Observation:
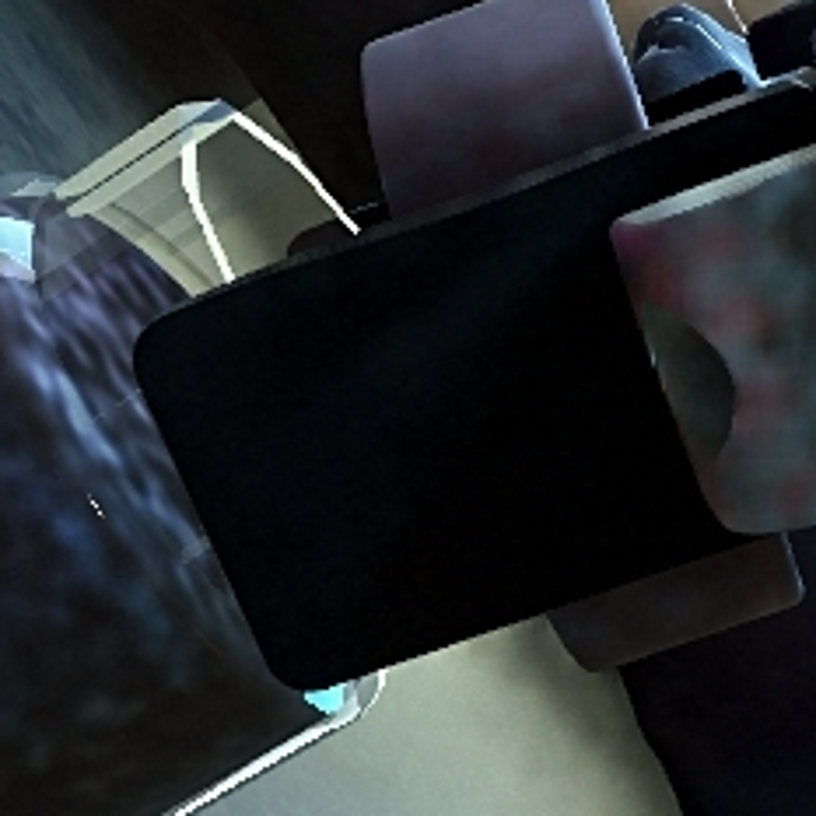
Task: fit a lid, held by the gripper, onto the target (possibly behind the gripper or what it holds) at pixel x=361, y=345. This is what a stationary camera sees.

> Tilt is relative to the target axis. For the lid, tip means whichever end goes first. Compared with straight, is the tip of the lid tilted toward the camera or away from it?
The tip is tilted 5° toward the camera.
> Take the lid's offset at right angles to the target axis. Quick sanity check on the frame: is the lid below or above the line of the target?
Below
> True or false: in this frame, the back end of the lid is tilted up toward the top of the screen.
False
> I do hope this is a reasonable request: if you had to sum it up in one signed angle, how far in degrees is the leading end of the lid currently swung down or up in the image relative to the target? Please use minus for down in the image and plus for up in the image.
+13°
